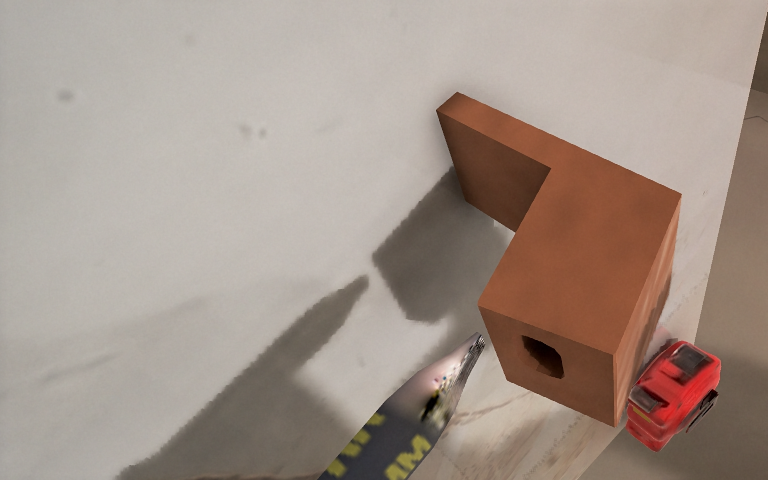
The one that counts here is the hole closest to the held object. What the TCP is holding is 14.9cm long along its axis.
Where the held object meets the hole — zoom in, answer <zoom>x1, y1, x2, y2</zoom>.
<zoom>320, 80, 720, 480</zoom>
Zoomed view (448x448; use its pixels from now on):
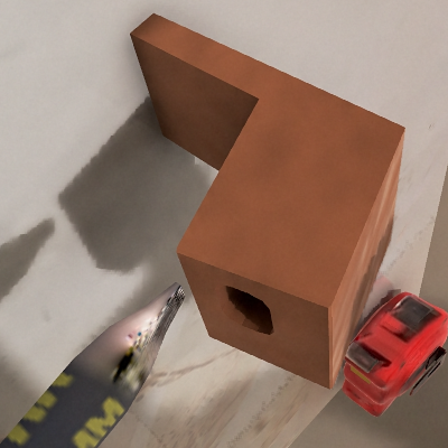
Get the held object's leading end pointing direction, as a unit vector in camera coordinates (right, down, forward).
[0.67, -0.69, 0.26]
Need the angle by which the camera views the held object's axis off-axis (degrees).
76
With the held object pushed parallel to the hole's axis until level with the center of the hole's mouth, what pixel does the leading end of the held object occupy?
(192, 267)
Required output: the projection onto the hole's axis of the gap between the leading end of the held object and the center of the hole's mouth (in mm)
4.1
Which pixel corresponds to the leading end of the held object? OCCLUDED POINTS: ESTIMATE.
(180, 289)
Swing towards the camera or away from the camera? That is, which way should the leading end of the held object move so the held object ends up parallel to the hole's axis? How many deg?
4 degrees away
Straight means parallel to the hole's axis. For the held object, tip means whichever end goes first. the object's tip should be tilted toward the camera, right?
no
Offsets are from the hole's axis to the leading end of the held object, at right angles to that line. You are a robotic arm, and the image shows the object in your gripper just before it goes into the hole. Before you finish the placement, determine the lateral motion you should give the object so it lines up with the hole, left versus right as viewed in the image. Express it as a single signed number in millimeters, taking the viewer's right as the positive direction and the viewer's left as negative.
+10.1 mm
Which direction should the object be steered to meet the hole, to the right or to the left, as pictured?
It should be steered to the right.
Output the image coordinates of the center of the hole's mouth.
(244, 310)
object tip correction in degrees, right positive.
-11
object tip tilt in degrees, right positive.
11
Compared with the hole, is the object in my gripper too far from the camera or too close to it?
It's too close to the camera.
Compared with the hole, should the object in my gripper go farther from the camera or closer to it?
It should go farther from the camera.
